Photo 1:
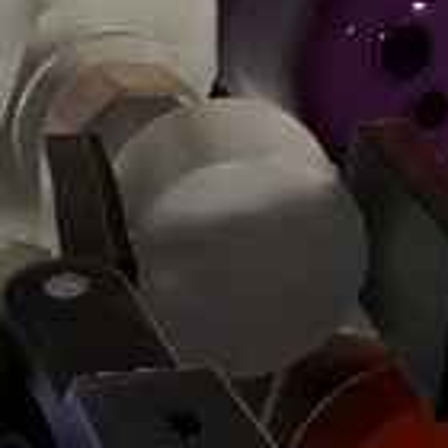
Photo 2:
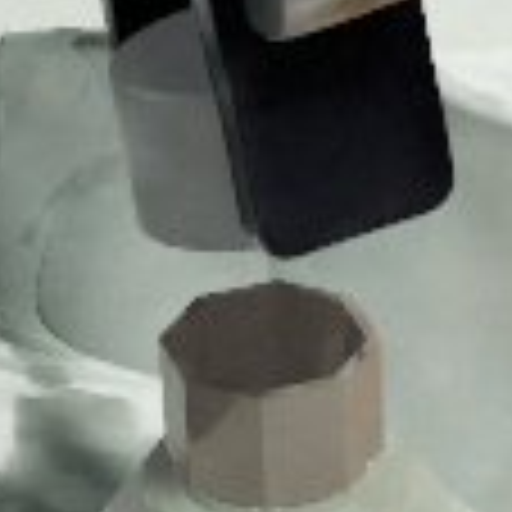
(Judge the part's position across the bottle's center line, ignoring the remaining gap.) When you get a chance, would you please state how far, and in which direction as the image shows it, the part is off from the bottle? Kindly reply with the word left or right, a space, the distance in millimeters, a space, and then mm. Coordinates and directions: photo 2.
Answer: right 1.3 mm
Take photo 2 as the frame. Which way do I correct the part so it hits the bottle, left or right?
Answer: left
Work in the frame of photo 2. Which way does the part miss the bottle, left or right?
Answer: right
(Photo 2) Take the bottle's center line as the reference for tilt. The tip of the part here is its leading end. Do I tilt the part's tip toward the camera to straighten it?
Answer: No.
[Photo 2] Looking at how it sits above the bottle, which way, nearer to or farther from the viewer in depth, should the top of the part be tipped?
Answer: Toward the viewer
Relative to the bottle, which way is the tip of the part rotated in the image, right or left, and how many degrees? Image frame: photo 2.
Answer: Right, 7.6 degrees
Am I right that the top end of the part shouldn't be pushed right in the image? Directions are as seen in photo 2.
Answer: No
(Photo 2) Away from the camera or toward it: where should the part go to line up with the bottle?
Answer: Away from it
